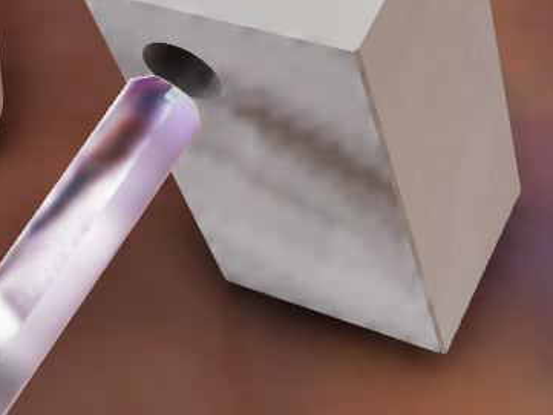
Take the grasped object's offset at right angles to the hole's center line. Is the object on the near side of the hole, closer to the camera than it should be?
Yes

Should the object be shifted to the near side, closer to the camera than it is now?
No

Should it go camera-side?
No.

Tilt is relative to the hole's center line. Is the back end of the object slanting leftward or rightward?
It slants leftward.

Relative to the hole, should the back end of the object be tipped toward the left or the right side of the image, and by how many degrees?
Toward the right side, 4.2 degrees

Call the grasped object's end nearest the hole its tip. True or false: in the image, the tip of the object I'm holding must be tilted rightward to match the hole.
False

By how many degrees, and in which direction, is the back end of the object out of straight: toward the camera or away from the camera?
17.7°, away from the camera
